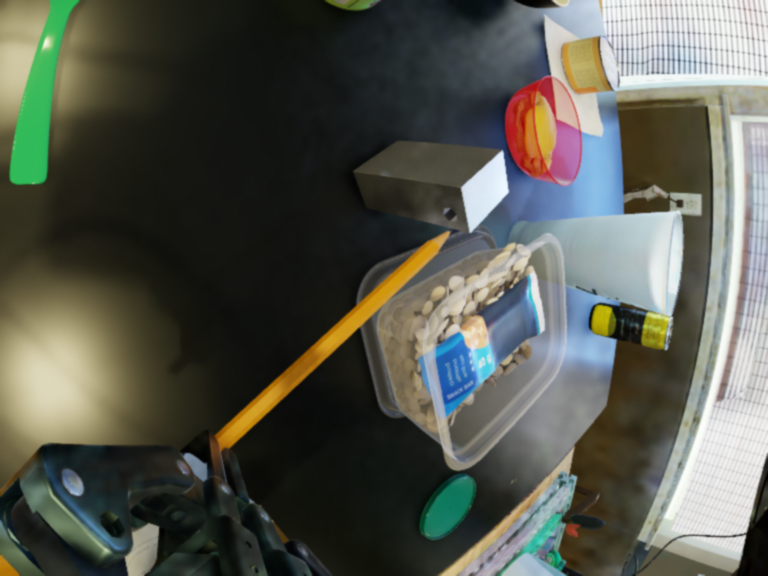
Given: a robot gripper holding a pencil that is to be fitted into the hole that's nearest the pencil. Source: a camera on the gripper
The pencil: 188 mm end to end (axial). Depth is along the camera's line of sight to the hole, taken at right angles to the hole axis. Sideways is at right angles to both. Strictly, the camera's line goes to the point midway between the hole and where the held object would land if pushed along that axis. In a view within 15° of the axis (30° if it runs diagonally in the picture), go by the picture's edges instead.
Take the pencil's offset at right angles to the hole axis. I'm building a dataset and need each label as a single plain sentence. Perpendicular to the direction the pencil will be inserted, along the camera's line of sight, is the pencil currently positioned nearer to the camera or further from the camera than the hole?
It is positioned nearer to the camera.

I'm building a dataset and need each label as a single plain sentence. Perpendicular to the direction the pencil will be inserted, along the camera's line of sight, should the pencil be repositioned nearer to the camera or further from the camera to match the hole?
It should be repositioned further from the camera.

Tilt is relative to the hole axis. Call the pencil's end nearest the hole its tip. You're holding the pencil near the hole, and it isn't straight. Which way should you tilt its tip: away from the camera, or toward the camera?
away

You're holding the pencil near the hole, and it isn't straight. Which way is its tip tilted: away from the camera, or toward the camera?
toward

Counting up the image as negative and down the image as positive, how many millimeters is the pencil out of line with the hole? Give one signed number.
+6 mm

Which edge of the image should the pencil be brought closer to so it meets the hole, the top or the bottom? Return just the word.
top

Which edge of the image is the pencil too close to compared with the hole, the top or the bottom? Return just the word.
bottom

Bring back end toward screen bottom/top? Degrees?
Toward screen bottom, 2°
